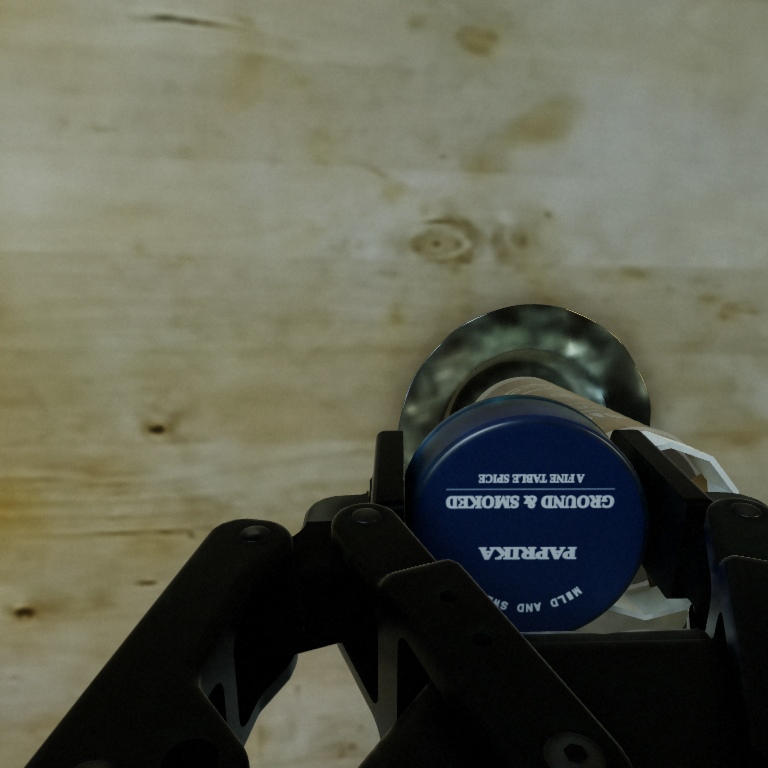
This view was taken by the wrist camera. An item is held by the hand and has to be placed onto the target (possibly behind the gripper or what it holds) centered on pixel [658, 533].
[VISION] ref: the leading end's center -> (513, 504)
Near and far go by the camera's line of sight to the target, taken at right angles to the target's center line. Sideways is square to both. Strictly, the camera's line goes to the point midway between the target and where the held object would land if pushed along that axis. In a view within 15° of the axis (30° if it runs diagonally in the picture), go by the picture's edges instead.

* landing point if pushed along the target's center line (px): (506, 497)
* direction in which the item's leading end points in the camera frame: [-0.01, -0.22, 0.97]
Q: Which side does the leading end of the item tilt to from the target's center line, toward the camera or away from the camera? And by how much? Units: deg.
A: away, 4°
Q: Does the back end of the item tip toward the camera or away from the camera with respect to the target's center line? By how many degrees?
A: toward, 4°
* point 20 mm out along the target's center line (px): (708, 567)
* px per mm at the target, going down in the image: 4.1
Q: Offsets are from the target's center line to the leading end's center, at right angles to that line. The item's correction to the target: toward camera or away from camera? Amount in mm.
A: Away from camera, 37.5 mm.
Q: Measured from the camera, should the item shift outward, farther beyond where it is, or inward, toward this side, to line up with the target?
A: Outward
